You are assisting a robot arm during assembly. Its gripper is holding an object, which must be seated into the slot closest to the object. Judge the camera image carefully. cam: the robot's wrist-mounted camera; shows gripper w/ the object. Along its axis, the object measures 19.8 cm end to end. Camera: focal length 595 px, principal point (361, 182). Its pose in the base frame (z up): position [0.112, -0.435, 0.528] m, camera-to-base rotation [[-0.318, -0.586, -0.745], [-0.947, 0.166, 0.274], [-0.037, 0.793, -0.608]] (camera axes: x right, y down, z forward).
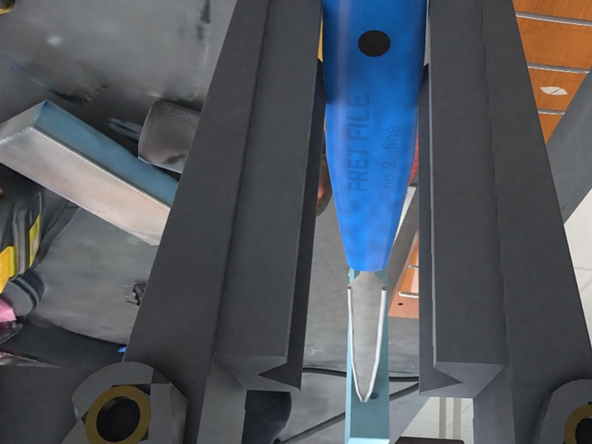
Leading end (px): (364, 400)
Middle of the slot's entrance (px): (369, 395)
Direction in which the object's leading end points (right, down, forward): [0.00, 0.61, 0.79]
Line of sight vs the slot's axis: 19°
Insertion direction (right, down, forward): [-0.10, 0.60, 0.79]
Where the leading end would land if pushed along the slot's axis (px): (363, 401)

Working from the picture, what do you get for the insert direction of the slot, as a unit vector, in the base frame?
[-0.91, 0.41, 0.00]

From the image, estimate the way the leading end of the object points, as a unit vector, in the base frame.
[-0.95, 0.32, 0.00]

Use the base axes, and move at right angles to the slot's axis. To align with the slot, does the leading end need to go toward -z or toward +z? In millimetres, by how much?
-z, 2.4 mm

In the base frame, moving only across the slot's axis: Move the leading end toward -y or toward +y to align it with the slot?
-y

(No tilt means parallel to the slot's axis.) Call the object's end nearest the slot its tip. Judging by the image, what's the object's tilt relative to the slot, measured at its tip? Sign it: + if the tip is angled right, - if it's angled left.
5°

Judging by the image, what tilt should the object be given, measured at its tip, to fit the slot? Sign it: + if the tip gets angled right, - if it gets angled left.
-5°

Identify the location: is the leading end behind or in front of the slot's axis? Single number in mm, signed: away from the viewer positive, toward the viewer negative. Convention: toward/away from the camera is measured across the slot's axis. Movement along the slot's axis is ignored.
-2.9

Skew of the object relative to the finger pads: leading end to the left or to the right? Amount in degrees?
0°
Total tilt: 5°
